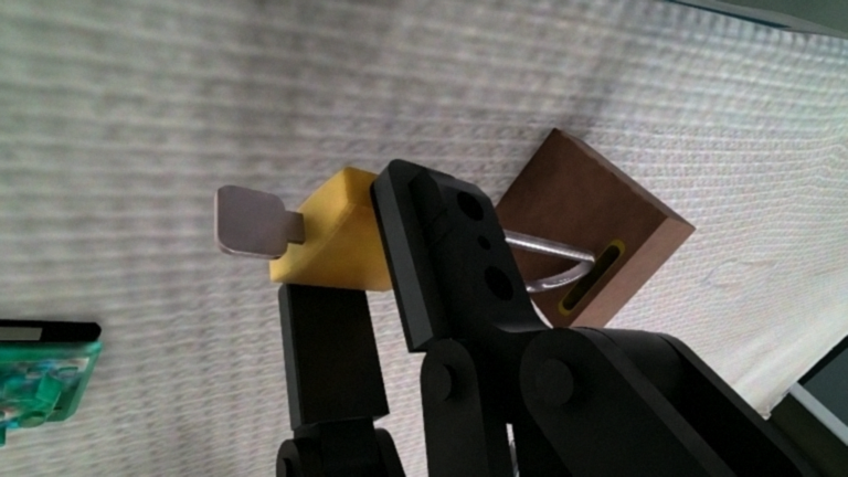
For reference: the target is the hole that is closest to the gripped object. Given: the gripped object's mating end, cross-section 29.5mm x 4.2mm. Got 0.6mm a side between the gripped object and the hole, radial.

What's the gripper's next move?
Turn the gripped object 23.2 degrees anticlockwise, as seen from its tail end. Then push it straight in.
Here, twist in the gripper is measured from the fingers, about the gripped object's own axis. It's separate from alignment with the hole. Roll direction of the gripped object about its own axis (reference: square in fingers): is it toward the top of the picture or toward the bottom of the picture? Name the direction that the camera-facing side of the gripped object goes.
down
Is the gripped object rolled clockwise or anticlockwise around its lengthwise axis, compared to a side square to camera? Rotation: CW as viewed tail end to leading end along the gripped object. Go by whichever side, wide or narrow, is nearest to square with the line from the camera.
anticlockwise
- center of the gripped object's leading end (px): [576, 275]
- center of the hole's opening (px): [590, 278]
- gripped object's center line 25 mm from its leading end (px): [532, 268]
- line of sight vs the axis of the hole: 32.1 degrees
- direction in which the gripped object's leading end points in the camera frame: [0.76, 0.15, 0.63]
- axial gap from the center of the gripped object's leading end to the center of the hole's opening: 9.1 mm
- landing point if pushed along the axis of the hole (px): [590, 278]
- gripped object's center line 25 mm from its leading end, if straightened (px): [531, 267]
